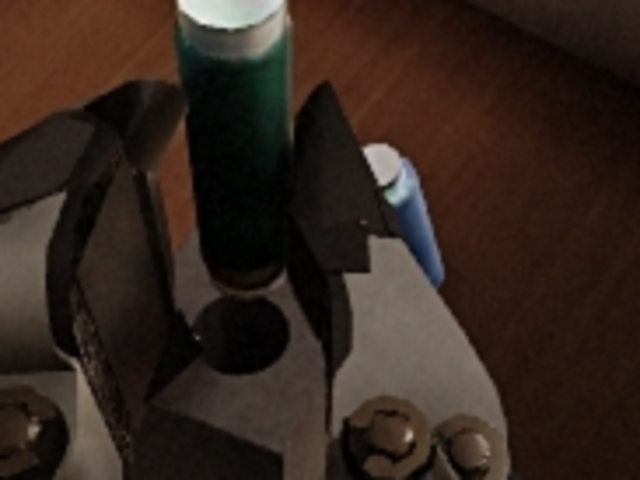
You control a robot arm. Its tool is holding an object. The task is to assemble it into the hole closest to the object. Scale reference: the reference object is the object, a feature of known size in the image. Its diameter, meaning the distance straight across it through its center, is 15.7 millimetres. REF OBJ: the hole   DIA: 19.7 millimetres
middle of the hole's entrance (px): (240, 332)
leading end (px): (247, 265)
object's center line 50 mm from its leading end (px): (236, 77)
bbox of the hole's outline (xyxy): [191, 293, 289, 375]
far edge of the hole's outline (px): (238, 292)
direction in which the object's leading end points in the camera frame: [0.00, 0.68, 0.74]
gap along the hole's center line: 27.0 mm
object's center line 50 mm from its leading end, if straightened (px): (236, 42)
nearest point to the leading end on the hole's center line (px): (234, 242)
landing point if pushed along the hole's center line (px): (251, 355)
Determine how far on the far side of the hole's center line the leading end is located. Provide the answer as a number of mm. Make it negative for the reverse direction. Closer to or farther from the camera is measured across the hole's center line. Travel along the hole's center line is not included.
-5.5
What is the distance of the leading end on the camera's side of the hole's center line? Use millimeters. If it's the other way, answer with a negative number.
5.5
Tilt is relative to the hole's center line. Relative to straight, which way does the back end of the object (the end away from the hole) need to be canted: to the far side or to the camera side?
Far side
